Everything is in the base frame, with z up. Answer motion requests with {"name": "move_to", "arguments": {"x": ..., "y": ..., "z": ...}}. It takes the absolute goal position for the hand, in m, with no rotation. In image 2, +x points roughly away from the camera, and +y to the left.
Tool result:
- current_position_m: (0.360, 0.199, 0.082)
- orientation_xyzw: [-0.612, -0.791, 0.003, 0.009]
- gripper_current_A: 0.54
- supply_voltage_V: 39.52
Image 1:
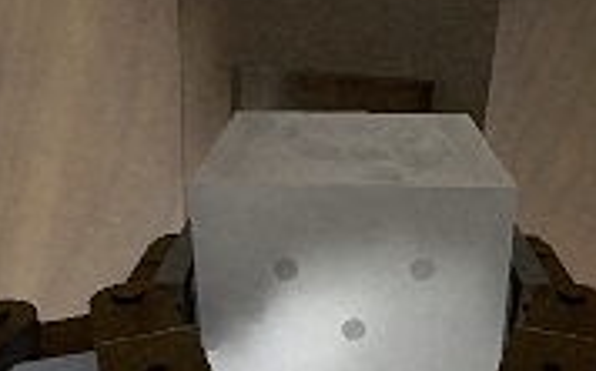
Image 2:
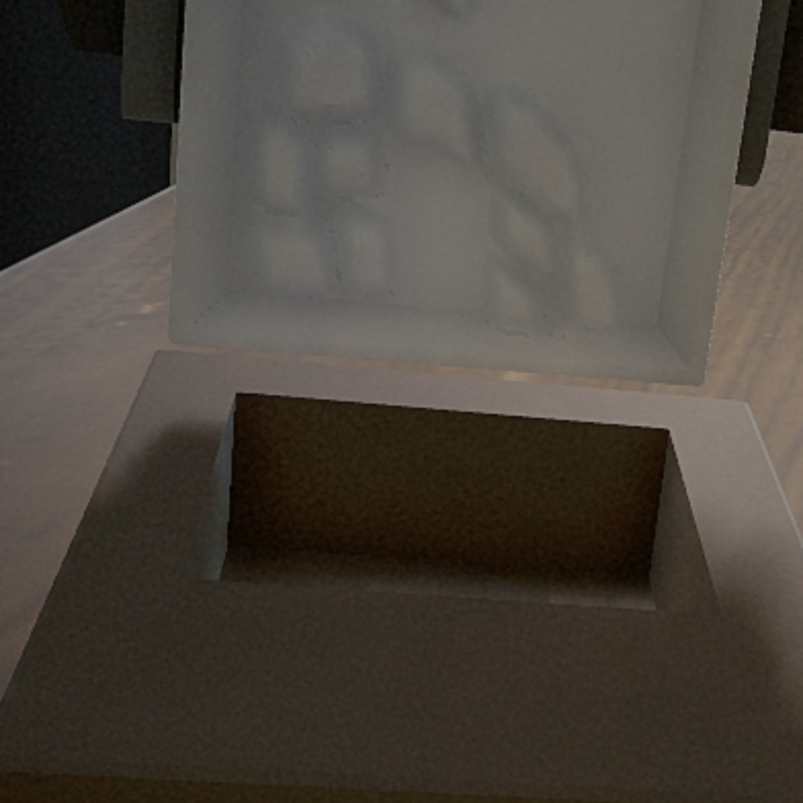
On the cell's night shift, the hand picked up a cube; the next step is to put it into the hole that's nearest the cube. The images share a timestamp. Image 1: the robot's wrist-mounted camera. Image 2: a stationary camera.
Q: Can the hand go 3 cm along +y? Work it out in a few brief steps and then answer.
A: Now at (0.360, 0.199, 0.082)
Move by (0.000, 0.030, 0.000)
x: 0.360 + 0.000 = 0.360
y: 0.199 + 0.030 = 0.229
z: 0.082 + 0.000 = 0.082
Answer: {"name": "move_to", "arguments": {"x": 0.360, "y": 0.229, "z": 0.082}}
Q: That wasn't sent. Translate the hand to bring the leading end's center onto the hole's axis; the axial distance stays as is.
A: {"name": "move_to", "arguments": {"x": 0.357, "y": 0.193, "z": 0.082}}
